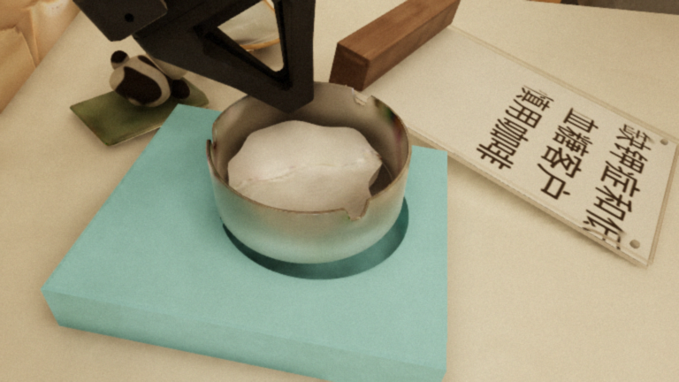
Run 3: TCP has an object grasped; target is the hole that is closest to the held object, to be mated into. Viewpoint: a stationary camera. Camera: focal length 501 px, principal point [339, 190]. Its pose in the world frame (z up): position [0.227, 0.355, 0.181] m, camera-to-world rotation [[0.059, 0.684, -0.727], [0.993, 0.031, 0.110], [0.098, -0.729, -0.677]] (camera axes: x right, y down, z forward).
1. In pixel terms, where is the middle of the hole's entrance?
[315, 203]
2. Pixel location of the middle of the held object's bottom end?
[310, 190]
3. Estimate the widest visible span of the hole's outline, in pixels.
190
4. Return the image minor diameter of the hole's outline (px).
133
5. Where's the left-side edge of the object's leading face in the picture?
[219, 186]
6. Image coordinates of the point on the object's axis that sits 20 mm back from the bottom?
[310, 157]
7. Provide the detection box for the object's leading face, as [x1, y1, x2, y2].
[217, 133, 401, 265]
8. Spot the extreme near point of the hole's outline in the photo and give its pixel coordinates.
[309, 279]
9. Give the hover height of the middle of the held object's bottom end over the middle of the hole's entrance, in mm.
5
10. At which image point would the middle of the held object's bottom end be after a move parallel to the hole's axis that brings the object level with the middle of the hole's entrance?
[309, 198]
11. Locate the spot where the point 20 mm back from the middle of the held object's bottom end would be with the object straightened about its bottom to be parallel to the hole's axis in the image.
[313, 155]
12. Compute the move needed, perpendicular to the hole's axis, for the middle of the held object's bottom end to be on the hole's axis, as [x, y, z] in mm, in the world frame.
[2.8, 2.6, 0.0]
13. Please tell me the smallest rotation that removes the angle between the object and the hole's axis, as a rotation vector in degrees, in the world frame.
[-4, -3, 0]
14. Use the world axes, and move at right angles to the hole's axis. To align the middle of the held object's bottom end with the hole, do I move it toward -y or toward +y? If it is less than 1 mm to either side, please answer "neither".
+y
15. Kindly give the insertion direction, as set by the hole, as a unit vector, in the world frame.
[0.00, 0.00, -1.00]
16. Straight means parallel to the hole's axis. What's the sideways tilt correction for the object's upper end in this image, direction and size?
Right, 3°
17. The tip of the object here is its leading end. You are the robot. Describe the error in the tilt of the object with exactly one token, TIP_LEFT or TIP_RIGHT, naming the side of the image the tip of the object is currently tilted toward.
TIP_RIGHT
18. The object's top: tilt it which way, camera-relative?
Away from the camera.
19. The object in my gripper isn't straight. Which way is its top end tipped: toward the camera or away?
Toward the camera.
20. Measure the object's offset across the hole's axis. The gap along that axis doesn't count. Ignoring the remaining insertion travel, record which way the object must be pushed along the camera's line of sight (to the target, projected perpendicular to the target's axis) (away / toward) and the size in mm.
Toward, 3 mm
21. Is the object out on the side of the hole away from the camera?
Yes
